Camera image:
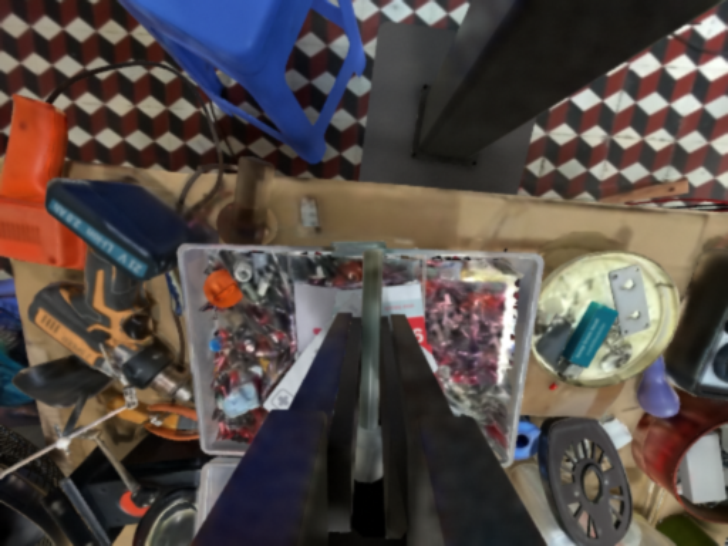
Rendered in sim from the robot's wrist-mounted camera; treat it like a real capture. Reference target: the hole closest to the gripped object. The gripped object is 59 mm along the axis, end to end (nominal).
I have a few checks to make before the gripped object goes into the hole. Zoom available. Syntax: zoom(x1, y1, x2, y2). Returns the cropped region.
zoom(220, 276, 490, 546)
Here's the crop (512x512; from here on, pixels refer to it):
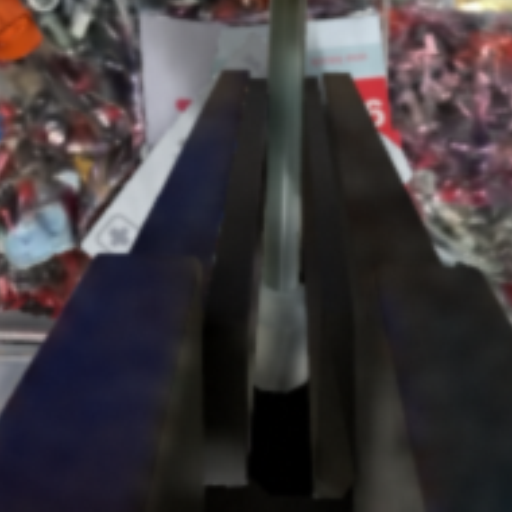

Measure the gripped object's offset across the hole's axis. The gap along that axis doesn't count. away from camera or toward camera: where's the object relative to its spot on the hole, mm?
away from camera, 4.4 mm

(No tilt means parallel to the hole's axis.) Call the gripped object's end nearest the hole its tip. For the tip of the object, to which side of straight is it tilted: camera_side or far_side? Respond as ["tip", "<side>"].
["tip", "camera_side"]

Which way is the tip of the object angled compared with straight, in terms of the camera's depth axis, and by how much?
Toward the camera, 8°

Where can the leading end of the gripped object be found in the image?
(274, 370)

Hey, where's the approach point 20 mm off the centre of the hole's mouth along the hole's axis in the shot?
(296, 309)

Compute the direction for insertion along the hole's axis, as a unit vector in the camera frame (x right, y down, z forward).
[-0.05, 0.98, 0.20]

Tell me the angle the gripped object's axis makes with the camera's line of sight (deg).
50°

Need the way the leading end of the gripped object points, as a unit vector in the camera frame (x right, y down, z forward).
[-0.05, 1.00, 0.05]

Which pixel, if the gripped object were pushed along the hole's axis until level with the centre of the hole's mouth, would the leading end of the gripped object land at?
(272, 403)
